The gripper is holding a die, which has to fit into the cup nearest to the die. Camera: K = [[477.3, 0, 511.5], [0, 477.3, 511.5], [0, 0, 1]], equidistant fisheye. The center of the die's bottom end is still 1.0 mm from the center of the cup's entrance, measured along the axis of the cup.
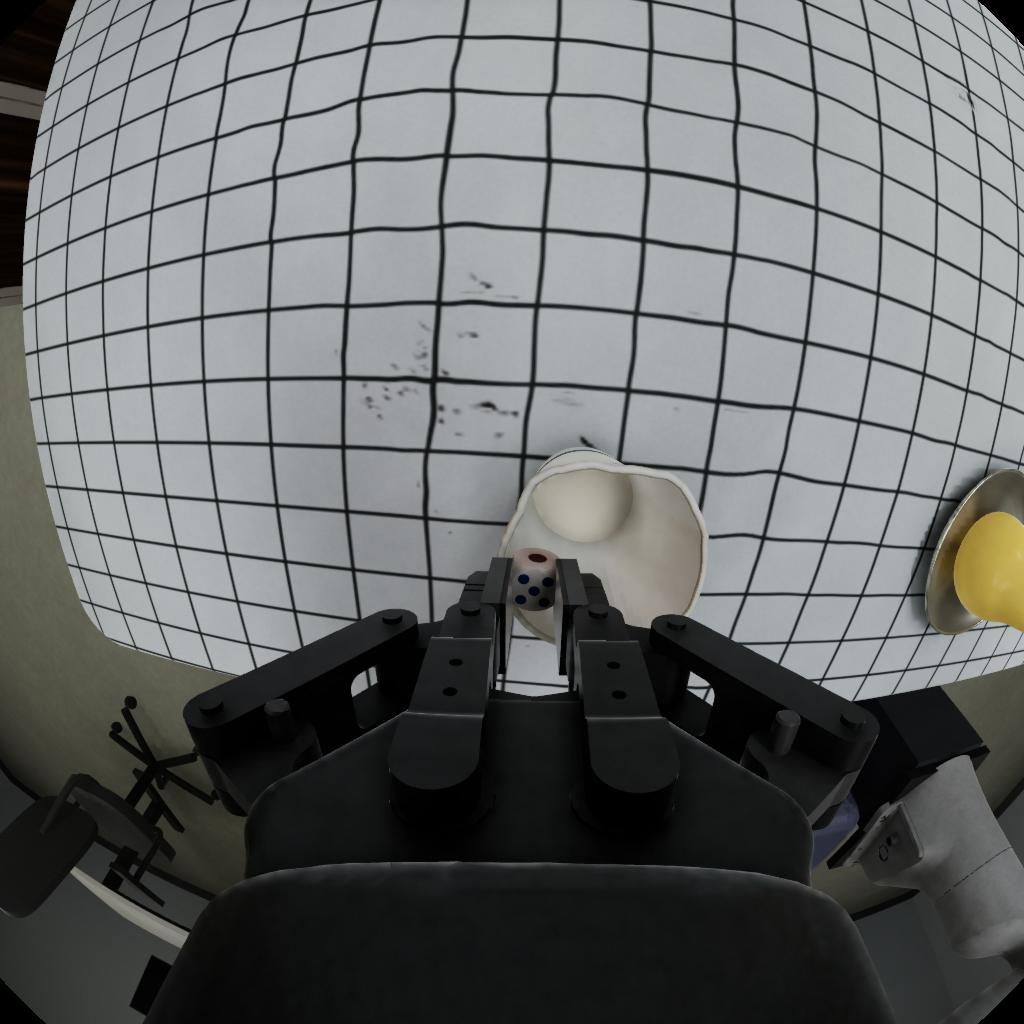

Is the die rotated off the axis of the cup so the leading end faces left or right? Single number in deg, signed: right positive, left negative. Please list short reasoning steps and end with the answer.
Leading end at (534,567)
10 mm back along its center line: (534,581)
If it were straight, that would be at (534,582)
The difference has a component of 0.2 px right
At about 3.01 px/mm, that's 0.2 / 3.01 = 0.1 mm
Its back end leans asin(0.1 / 10) = 1° that way, so its leading end points left
Answer: -1
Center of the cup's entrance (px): (609,563)
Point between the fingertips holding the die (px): (533,594)
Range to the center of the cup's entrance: 16.9 cm
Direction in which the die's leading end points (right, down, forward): [0.05, -0.37, 0.93]
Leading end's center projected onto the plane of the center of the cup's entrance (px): (534,566)
